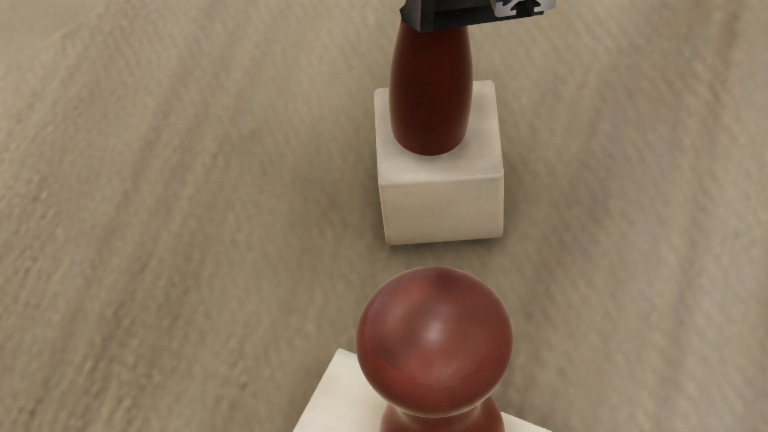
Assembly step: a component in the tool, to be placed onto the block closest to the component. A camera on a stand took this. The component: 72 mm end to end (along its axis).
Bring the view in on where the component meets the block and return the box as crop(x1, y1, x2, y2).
crop(330, 0, 600, 270)
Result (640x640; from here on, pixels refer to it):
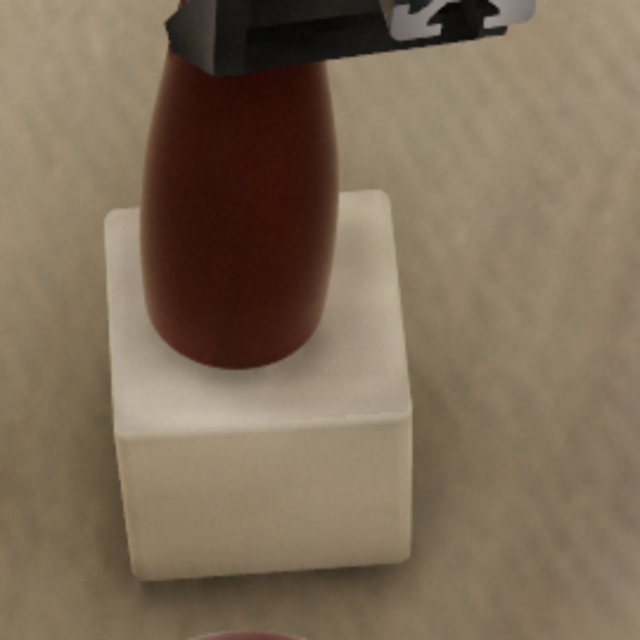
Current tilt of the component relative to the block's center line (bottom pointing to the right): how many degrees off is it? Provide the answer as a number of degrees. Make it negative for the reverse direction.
-4
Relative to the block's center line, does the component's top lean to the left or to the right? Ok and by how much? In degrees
Right, 4°
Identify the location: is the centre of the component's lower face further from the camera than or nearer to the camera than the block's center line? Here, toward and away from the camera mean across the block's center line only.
Nearer
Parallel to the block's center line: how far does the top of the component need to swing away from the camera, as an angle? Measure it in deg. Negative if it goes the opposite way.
-1
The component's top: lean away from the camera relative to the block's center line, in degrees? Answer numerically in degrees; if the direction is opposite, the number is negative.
1
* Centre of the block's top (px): (254, 304)
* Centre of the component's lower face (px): (234, 302)
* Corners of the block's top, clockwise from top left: (102, 203), (388, 182), (413, 410), (113, 432)
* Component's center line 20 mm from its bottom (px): (240, 171)
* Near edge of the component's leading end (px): (239, 374)
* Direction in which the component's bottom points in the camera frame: [0.00, 0.57, 0.82]
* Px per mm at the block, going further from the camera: 8.0
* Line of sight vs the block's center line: 37°
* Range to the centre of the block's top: 33.9 cm
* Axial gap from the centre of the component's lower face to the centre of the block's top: 1.7 mm
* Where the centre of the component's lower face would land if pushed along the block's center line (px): (235, 312)
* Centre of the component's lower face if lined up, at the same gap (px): (253, 294)
